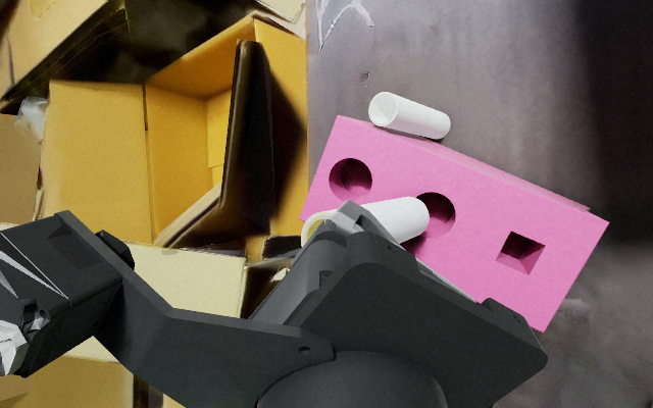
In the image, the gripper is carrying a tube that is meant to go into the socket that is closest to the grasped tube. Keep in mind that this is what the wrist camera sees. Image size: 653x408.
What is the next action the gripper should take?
Swing the tube's rear end 16 degrees right and 3 degrees toward the bottom of the picture, pivoting on its leading end. Shift the tube 14.8 mm right. Then slide it straight in.
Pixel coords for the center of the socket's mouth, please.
(431, 215)
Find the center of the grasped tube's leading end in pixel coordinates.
(409, 216)
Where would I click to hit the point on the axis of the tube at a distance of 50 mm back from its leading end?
(379, 225)
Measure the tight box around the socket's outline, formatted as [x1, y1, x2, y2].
[407, 192, 455, 237]
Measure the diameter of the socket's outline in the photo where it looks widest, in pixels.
48 px
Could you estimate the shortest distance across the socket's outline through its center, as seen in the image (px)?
46 px
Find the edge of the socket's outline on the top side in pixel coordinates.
(432, 192)
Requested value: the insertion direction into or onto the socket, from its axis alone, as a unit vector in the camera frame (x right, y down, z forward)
[0.28, -0.16, 0.95]
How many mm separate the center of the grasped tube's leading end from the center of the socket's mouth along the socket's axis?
Can't tell exactly from nearly end-on: roughly 0 to 20 mm. A side view would help.
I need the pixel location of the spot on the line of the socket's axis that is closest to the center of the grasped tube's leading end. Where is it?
(430, 218)
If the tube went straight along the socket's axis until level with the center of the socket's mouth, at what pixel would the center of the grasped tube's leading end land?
(410, 214)
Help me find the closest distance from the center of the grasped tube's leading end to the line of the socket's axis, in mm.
14.8 mm
